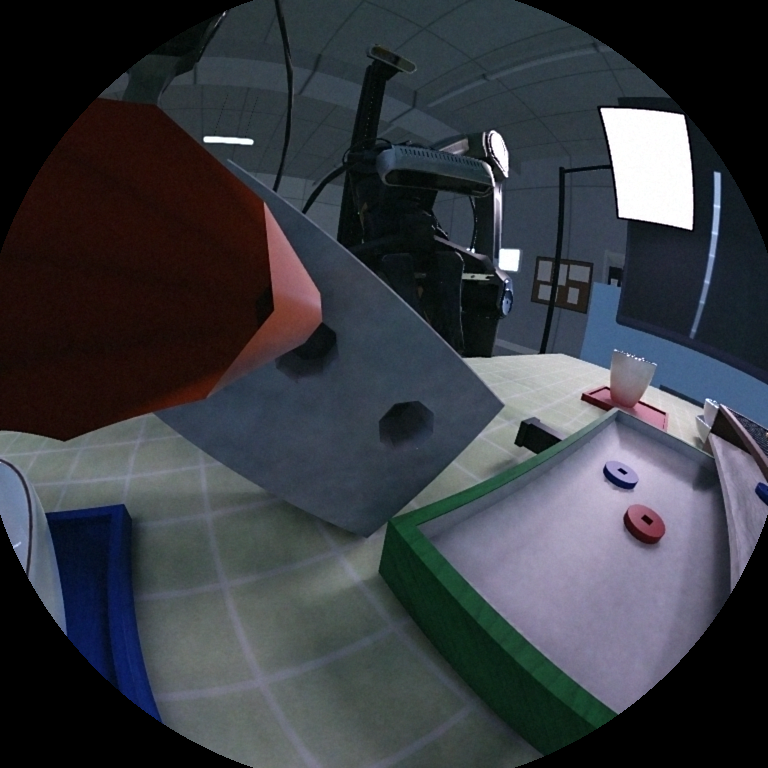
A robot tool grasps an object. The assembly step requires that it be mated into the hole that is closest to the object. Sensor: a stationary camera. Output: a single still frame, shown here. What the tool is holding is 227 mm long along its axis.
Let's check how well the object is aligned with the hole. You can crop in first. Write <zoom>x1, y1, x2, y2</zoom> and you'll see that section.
<zoom>160, 150, 430, 420</zoom>
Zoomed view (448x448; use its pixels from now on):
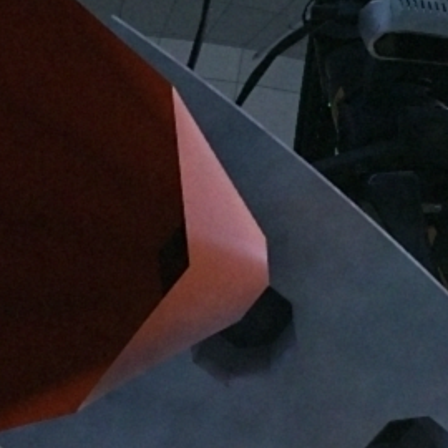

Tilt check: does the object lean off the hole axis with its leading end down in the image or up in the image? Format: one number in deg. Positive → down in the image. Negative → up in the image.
8

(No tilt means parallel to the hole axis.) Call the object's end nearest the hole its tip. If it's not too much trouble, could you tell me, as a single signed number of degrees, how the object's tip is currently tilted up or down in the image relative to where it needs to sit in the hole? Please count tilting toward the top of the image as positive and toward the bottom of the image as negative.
-8°

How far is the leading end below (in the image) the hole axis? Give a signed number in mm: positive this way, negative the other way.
-12.2

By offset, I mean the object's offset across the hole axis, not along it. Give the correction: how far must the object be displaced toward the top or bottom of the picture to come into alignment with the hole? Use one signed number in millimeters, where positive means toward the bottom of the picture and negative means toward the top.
+12.2 mm

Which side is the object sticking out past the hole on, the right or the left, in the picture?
left

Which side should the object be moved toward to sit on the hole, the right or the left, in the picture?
right

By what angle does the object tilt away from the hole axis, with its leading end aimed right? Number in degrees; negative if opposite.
2

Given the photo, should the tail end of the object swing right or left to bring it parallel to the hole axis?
Right
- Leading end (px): (212, 267)
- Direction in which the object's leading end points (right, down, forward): [-0.16, -0.21, 0.97]

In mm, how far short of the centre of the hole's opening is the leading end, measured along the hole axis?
Hard to tell when looking along the axis: probably 2 to 13 mm. A side view would settle it.
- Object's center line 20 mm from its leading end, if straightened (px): (186, 286)
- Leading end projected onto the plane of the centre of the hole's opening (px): (220, 262)
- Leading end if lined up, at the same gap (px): (237, 348)
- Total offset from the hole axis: 12.6 mm
